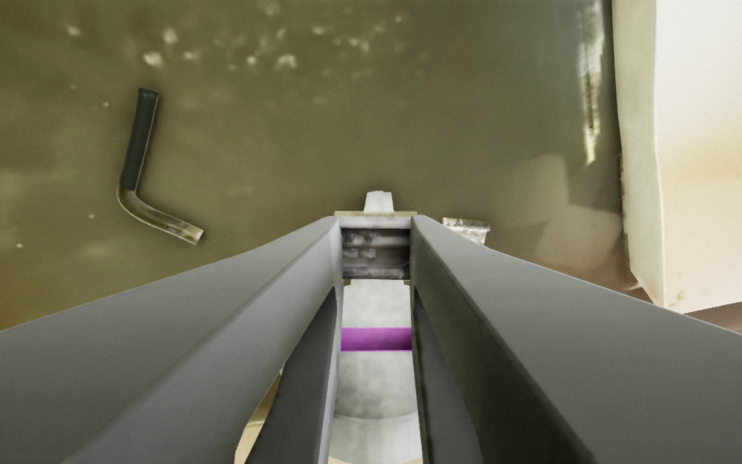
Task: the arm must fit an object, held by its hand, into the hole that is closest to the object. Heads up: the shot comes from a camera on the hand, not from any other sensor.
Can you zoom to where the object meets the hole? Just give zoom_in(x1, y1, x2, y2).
zoom_in(260, 200, 500, 440)
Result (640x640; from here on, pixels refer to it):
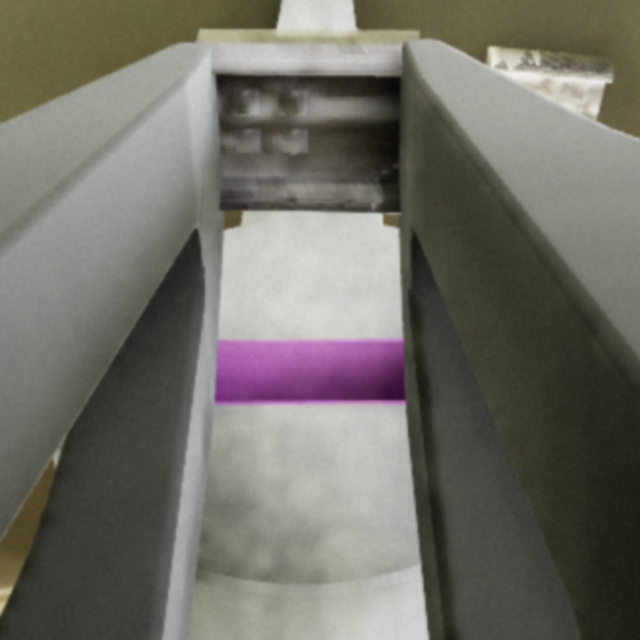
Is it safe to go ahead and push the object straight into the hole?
No. Turn the object 3° anticlockwise, as seen from its rear end. Move the object 2.3 mm nearer to the camera. Then push it straight in.
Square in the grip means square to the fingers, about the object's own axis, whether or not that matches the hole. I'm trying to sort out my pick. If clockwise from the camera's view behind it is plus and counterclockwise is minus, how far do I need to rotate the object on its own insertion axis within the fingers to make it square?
-3°
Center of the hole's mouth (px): (307, 371)
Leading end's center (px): (311, 202)
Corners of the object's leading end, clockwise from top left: (211, 185), (416, 188), (416, 220), (204, 216)
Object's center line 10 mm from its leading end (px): (308, 84)
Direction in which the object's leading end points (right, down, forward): [0.03, 0.86, 0.51]
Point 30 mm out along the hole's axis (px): (295, 28)
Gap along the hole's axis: 14.3 mm
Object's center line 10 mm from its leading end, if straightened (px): (308, 84)
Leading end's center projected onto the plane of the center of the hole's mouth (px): (316, 350)
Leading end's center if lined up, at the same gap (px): (302, 221)
